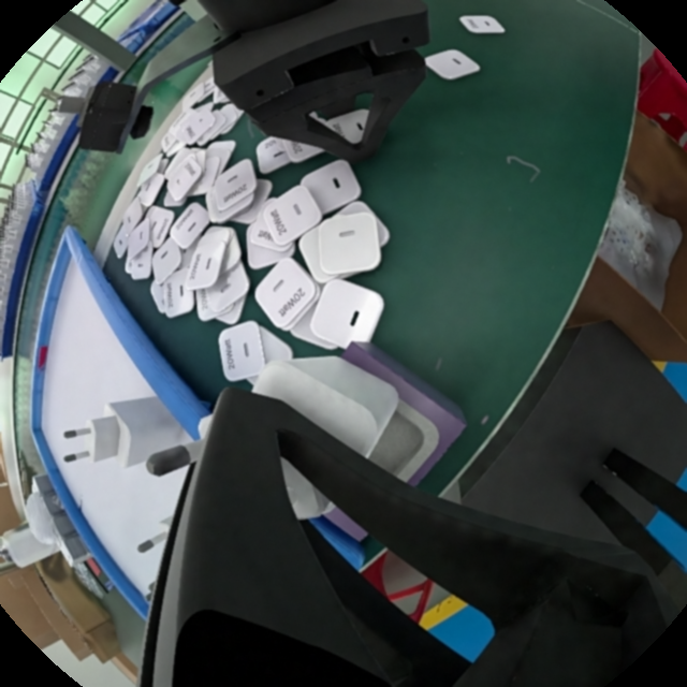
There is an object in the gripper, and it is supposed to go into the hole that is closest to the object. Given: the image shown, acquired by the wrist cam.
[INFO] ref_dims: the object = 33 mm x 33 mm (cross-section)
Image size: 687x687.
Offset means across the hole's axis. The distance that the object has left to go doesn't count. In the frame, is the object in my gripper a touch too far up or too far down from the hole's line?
up
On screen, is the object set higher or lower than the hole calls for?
higher
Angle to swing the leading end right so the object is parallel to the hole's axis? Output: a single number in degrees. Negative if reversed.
0.1
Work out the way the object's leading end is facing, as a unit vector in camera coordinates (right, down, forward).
[0.29, 0.02, 0.96]
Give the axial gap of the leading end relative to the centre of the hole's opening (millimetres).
2.0 mm
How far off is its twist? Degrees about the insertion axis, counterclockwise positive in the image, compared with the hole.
+8.4
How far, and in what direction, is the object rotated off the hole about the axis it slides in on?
8.4 degrees counterclockwise
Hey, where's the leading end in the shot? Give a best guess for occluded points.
[345, 409]
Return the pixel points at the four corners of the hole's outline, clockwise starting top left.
[356, 381], [431, 436], [376, 499], [309, 447]
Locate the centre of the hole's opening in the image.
[367, 443]
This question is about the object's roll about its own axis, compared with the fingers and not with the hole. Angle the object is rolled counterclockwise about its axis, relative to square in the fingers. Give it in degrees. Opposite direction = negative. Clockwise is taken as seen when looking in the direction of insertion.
7.3
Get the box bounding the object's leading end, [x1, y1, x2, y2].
[293, 350, 404, 464]
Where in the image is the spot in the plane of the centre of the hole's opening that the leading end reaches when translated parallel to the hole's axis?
[347, 408]
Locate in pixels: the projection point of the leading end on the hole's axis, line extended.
[365, 445]
